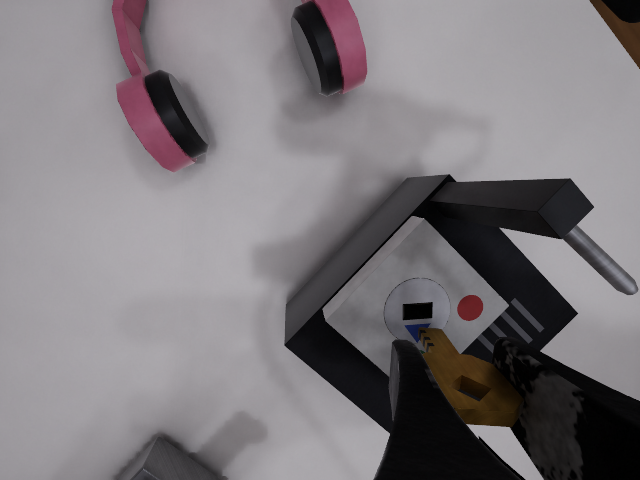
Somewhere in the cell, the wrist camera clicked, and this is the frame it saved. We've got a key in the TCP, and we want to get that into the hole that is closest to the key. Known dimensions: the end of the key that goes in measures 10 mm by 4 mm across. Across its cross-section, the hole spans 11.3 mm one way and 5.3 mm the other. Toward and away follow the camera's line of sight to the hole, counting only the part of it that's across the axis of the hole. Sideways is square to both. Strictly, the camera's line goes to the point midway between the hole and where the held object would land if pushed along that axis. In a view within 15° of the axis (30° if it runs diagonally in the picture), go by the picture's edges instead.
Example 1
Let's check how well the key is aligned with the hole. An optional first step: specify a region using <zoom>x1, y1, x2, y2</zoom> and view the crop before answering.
<zoom>390, 280, 500, 390</zoom>
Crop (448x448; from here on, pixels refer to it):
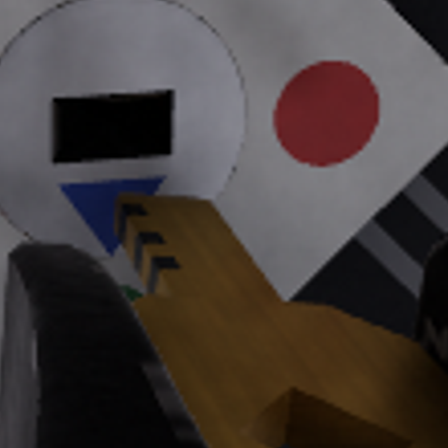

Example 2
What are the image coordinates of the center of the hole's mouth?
(112, 127)

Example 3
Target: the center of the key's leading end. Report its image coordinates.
(154, 202)

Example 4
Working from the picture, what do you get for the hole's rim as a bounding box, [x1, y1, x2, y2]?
[57, 96, 167, 158]

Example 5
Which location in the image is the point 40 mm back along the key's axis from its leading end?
(300, 434)

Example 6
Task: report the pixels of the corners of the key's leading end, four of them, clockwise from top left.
(113, 187), (198, 191), (195, 218), (110, 213)

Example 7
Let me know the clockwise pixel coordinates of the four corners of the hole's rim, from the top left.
(57, 103), (167, 96), (166, 150), (57, 158)

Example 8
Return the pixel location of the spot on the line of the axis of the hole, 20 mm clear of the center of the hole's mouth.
(195, 207)

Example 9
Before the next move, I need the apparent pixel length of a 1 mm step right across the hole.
9.4

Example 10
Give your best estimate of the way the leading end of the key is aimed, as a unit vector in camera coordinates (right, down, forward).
[0.04, -0.18, 0.98]

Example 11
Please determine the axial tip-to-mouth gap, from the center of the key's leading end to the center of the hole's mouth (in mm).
2 mm

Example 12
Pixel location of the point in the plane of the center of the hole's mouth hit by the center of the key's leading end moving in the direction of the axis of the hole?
(148, 196)

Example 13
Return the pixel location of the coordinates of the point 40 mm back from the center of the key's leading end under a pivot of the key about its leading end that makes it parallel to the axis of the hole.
(366, 421)

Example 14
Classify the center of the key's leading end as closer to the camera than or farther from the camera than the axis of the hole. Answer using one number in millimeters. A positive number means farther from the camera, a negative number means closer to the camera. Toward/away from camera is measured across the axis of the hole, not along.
9

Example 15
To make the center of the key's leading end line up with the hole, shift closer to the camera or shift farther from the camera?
Closer

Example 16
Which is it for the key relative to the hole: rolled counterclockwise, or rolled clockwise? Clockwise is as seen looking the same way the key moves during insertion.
Clockwise

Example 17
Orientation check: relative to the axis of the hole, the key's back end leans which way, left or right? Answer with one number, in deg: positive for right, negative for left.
-6

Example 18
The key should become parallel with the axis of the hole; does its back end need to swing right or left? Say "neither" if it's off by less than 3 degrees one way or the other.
Right
